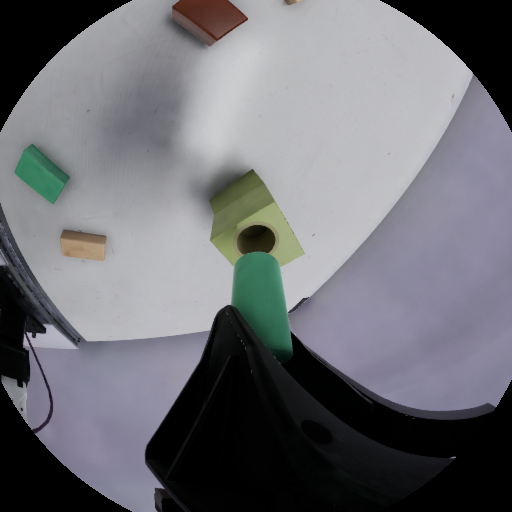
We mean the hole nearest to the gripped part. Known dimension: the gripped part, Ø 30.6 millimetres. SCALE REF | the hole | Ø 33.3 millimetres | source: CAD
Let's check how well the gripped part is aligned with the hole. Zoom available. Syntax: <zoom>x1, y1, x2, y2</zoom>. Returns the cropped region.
<zoom>150, 160, 350, 360</zoom>
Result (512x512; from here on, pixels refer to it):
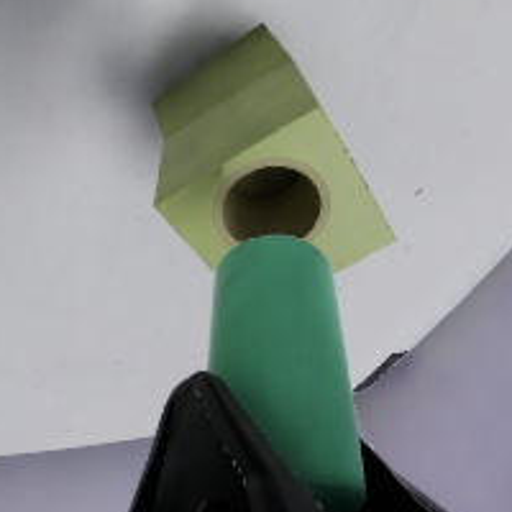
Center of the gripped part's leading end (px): (273, 277)
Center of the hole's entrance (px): (272, 210)
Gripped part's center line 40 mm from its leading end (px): (278, 411)
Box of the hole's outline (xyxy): [222, 166, 321, 250]
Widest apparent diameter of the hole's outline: 100 px
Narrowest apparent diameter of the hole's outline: 83 px
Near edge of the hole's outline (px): (263, 166)
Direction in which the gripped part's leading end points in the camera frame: [-0.02, -0.64, 0.77]
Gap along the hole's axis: 40.6 mm
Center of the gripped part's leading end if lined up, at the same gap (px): (290, 292)
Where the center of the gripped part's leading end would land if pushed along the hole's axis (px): (258, 196)
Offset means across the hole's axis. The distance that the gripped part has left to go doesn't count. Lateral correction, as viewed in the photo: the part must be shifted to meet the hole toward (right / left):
Right
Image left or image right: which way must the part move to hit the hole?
Image right
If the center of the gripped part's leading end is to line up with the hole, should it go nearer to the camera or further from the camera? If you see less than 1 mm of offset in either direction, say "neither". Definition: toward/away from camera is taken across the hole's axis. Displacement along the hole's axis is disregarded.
Further
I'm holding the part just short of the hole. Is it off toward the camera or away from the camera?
It's off toward the camera.
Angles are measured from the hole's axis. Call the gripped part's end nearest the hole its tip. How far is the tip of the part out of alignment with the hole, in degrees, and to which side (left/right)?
6 degrees, right
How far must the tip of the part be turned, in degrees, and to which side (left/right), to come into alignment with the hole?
6 degrees, left
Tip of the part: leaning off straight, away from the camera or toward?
Toward
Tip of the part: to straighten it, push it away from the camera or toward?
Away
